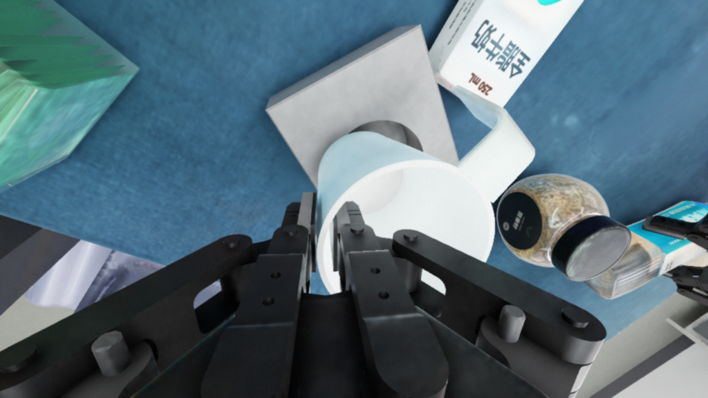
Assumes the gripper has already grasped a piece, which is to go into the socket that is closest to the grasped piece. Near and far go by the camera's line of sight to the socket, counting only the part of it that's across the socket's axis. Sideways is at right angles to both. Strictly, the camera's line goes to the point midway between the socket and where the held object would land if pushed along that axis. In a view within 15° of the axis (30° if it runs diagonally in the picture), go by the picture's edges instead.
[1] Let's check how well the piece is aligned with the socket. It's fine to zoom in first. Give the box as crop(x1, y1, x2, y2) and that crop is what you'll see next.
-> crop(230, 30, 490, 290)
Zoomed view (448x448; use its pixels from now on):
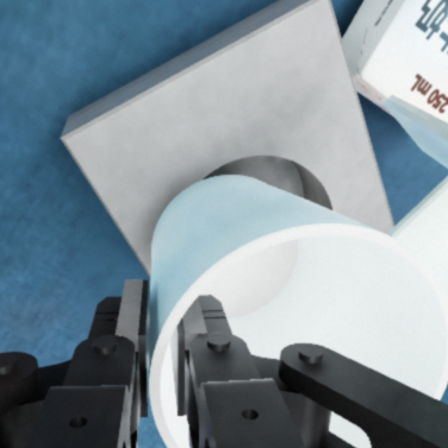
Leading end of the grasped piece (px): x=227, y=251
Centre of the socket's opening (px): x=255, y=238
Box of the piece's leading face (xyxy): [151, 174, 300, 319]
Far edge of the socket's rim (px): x=289, y=296
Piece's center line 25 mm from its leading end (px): x=240, y=271
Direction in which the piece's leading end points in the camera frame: [-0.17, -0.38, 0.91]
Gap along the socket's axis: 6.3 mm
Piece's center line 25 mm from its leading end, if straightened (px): x=241, y=277
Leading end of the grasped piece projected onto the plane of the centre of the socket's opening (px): x=224, y=245
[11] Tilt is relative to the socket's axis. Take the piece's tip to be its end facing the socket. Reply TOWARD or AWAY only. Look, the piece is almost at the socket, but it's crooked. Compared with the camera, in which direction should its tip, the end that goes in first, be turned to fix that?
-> TOWARD
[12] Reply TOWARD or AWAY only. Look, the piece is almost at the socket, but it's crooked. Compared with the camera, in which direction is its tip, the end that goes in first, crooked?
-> AWAY
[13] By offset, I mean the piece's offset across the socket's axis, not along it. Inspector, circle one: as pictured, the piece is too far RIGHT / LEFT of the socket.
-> Left
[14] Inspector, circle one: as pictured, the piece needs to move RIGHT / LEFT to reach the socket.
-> Right
